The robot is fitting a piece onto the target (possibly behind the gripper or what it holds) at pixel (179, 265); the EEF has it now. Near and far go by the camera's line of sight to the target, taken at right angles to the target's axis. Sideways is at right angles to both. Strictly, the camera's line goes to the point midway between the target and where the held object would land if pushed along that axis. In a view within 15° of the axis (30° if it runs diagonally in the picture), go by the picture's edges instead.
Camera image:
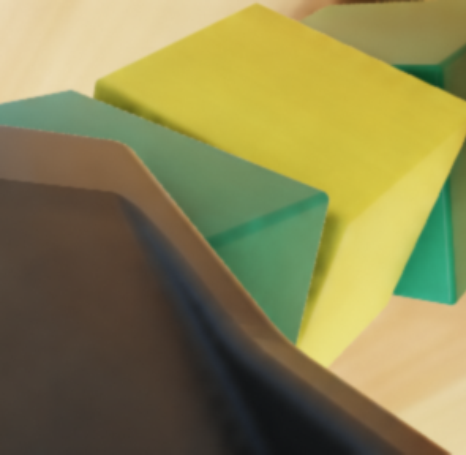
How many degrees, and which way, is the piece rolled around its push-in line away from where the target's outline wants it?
11° counterclockwise.

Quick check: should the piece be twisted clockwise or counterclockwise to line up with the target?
clockwise

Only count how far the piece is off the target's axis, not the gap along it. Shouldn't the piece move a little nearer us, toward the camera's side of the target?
No

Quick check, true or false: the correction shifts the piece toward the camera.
False

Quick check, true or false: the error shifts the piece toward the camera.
True

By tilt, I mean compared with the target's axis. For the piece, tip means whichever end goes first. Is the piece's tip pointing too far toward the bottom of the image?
Yes

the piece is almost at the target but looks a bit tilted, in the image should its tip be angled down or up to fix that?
its tip should be angled up.
